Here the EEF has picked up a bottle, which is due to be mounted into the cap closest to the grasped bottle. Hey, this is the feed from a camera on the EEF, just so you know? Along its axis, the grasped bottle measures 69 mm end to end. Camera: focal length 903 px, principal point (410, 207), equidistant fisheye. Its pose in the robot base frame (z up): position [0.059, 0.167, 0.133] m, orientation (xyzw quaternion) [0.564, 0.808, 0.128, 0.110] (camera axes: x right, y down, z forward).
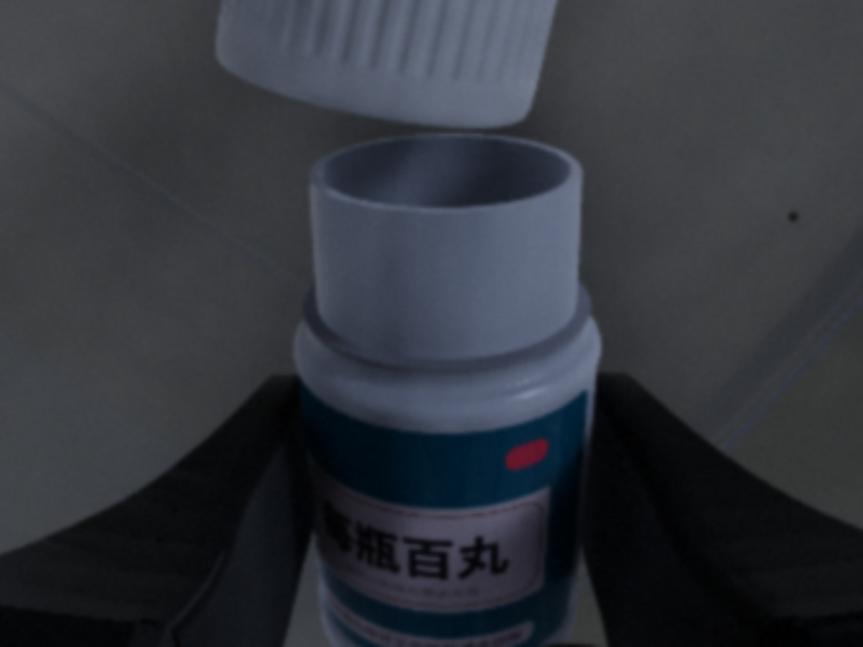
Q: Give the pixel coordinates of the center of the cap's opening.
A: (372, 78)
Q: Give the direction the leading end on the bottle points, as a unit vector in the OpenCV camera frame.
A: [-0.02, -0.95, -0.33]
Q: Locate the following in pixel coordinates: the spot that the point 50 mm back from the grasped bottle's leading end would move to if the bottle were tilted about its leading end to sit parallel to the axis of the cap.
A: (365, 510)
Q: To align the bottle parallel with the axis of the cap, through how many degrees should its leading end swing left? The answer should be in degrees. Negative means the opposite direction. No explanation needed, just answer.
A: -13
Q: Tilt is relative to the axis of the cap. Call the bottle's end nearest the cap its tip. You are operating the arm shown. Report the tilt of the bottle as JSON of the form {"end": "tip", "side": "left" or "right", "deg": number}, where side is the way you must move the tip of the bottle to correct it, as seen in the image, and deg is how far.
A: {"end": "tip", "side": "right", "deg": 13}
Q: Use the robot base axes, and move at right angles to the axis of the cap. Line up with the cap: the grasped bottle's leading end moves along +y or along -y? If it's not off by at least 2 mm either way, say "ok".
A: -y
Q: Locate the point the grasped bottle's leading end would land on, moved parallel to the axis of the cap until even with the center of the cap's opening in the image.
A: (460, 99)
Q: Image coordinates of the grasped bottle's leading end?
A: (445, 167)
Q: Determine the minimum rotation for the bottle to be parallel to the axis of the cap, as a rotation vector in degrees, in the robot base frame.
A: [0, 0, -13]
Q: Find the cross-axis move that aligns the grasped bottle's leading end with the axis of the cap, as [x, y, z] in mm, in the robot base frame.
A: [1.4, -10.0, -1.7]
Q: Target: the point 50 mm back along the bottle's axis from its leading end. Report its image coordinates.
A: (448, 519)
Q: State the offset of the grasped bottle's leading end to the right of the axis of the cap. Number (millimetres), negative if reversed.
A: 10
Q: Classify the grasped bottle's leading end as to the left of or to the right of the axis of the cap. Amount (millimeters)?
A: right, 10 mm
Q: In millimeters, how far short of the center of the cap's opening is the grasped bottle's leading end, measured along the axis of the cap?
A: 8 mm
